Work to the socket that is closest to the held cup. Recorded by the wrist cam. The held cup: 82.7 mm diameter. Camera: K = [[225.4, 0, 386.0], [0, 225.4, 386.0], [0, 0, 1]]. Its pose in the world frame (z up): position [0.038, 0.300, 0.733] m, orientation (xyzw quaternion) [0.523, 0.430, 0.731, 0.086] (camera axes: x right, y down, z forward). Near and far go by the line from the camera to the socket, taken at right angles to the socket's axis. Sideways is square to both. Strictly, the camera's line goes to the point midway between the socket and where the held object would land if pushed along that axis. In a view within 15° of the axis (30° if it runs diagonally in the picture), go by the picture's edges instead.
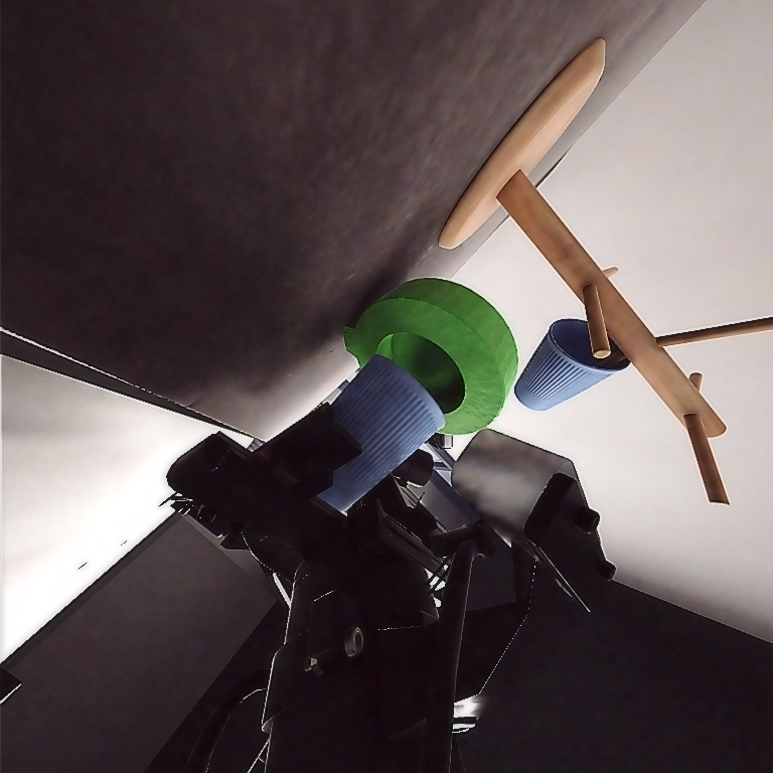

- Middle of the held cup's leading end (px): (406, 391)
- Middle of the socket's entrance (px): (416, 377)
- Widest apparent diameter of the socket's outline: 101 px
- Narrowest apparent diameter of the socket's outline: 65 px
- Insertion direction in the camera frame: [0.58, -0.62, 0.54]
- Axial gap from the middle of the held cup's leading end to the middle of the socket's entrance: 1.88 cm
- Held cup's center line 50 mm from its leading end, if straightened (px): (369, 435)
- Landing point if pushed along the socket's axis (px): (417, 378)

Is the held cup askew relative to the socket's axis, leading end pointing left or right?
Right

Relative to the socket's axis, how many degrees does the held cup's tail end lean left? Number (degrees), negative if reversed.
4

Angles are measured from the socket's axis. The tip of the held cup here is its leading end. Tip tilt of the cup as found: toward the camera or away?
As found, the tip is tilted 20° toward the camera.

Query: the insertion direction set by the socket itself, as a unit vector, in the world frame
[0.00, 1.00, 0.00]

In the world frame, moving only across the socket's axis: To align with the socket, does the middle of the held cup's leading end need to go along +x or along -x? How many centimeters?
+x, 0.11 cm

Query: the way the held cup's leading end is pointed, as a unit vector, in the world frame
[-0.35, 0.94, 0.01]
